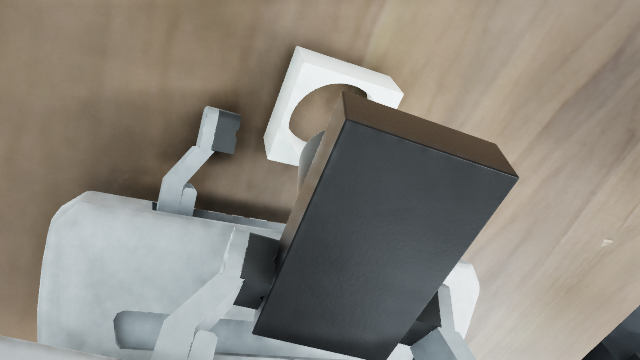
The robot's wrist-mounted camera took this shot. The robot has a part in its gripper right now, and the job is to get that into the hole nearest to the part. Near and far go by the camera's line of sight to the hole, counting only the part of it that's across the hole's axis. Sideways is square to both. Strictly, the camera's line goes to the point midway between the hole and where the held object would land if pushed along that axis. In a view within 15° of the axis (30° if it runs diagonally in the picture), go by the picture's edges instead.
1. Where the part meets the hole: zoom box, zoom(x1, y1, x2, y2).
zoom(180, 40, 480, 340)
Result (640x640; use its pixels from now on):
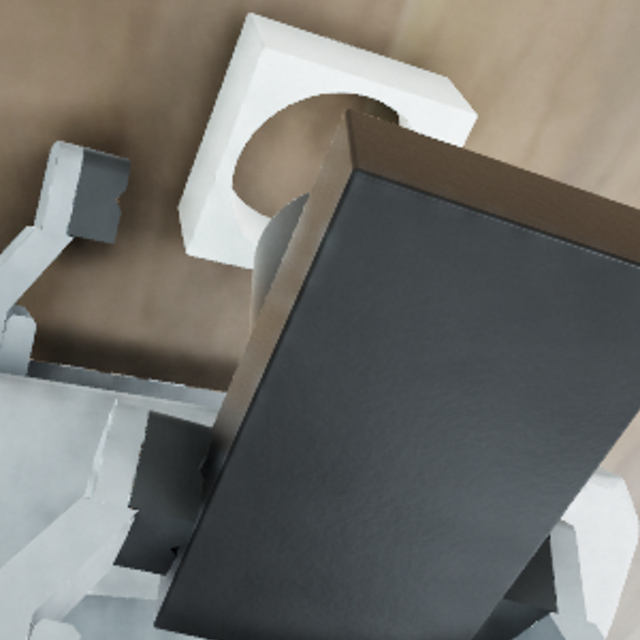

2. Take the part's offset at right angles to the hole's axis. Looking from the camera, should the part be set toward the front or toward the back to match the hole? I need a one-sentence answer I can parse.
It should be set toward the front.

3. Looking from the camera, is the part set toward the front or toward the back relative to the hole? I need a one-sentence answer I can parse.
It is set toward the back.

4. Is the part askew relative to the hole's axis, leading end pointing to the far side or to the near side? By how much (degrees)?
6° to the far side

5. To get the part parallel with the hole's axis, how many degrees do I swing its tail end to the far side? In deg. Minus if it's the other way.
6

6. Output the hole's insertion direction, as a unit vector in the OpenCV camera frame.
[-0.19, -0.58, 0.80]

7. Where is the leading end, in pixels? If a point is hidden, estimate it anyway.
(347, 266)

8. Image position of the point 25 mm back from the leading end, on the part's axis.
(354, 344)

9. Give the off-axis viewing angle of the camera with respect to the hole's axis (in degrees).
32

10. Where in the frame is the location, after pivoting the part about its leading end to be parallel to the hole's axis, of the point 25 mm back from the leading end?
(380, 347)

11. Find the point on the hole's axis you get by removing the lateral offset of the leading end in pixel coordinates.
(354, 242)

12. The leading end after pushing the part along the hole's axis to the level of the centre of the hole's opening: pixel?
(323, 209)

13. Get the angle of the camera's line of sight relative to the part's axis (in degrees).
32

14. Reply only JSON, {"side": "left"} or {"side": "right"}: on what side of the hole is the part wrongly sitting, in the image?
{"side": "left"}

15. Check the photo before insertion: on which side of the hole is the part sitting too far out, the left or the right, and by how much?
The left, 3.1 mm

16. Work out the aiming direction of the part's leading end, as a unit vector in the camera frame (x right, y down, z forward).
[-0.01, -0.55, 0.83]

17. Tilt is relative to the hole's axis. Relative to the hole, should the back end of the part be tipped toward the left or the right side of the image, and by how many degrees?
Toward the right side, 9 degrees

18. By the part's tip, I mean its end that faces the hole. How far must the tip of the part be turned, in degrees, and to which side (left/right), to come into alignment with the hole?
9 degrees, left

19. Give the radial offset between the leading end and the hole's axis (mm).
5.6
